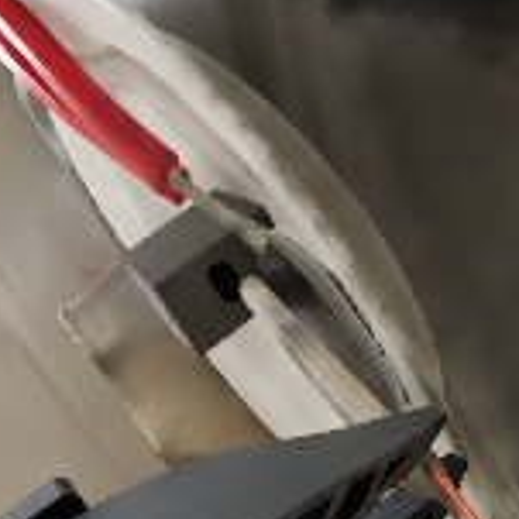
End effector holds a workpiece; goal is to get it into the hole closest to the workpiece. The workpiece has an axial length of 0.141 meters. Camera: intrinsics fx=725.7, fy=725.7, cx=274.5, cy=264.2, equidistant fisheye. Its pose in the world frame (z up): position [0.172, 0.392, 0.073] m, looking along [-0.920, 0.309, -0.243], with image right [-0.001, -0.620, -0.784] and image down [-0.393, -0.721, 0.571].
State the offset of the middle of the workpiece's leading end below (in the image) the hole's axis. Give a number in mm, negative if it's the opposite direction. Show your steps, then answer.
Leading end at (255, 294), hole at (226, 282)
Gap along the axis ≈ 18.9 mm
Pushed straight in, it lands at (229, 277)
Its miss has a component of 5.0 px toward the top of the picture
Scale that way ≈ 3.05 px/mm
Offset = 5.0 / 3.05 = 1.6 mm
Final answer: -1.6

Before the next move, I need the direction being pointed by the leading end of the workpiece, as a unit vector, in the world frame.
[-0.73, 0.67, -0.15]

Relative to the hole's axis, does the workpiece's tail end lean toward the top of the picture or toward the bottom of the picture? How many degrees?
down, 1°

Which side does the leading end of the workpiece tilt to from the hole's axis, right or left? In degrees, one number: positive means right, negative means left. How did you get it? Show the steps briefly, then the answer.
Leading end at (255, 294)
50 mm back along its center line: (315, 364)
If it were straight, that would be at (348, 356)
The difference has a component of 32.0 px left
At about 3.81 px/mm, that's 32.0 / 3.81 = 8.4 mm
Its tail end leans asin(8.4 / 50) = 10° that way, so its leading end points right
Final answer: 10

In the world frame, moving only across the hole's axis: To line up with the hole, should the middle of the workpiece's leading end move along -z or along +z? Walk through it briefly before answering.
Move right ≈ -1.1 mm, along [-0.35, -0.33, -0.88]
Move toward the bottom of the picture ≈ 1.7 mm, along [-0.64, -0.60, 0.48]
z: -1.1 × -0.88 + 1.7 × 0.48 = 1.8 mm
Final answer: +z

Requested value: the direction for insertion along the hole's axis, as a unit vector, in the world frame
[-0.69, 0.73, 0.00]
